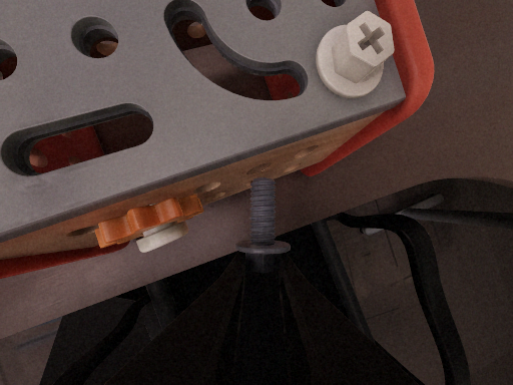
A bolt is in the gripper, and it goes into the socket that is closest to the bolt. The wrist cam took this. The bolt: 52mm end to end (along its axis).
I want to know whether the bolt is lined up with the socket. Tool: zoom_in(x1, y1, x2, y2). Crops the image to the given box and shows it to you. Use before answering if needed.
zoom_in(200, 130, 340, 270)
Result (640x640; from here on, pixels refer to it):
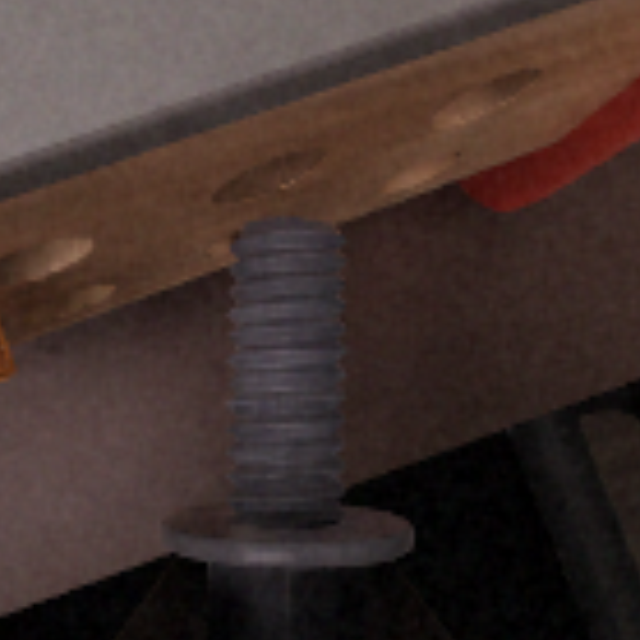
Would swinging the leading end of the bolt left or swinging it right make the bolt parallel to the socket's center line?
Left
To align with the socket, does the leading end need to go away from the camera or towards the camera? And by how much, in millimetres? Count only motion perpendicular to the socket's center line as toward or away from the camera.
Hard to tell from this view: somewhere between 4.0 mm towards and 7.0 mm away. A closer look or another angle would help.
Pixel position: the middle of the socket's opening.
[269, 178]
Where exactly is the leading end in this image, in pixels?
[291, 227]
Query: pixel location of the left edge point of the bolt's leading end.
[239, 228]
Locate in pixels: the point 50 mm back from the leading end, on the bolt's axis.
[287, 610]
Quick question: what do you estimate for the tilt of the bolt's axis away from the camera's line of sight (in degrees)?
78°
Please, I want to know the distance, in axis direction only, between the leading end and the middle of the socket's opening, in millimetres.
8.5 mm
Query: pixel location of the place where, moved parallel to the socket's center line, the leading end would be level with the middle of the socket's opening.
[268, 171]
